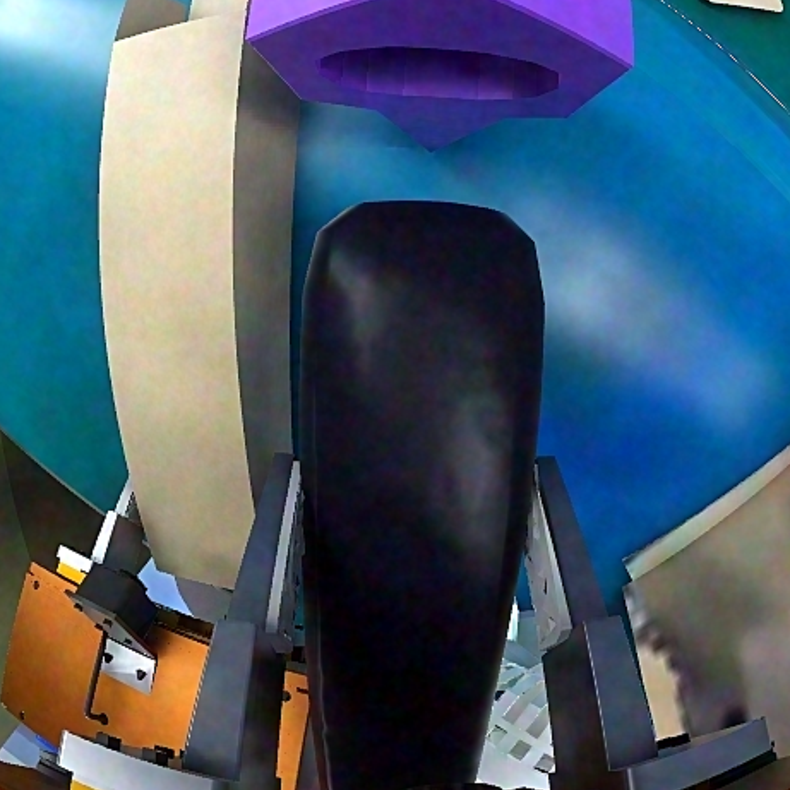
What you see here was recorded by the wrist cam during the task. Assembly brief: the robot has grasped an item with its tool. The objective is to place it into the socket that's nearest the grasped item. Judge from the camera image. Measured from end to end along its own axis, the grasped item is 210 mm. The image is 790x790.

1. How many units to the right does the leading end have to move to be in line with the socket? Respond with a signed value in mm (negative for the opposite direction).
0.3
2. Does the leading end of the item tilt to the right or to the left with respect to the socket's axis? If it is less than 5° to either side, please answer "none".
none
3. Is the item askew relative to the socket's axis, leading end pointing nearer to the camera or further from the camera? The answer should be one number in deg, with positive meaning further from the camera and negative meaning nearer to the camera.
13.8
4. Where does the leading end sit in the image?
(428, 207)
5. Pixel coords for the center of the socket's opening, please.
(438, 76)
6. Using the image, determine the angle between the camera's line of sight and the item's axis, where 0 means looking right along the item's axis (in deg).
72.2°
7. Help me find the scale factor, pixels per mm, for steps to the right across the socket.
4.4
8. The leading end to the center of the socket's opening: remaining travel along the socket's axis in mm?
31.3 mm
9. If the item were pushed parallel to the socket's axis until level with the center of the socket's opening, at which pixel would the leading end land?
(436, 76)
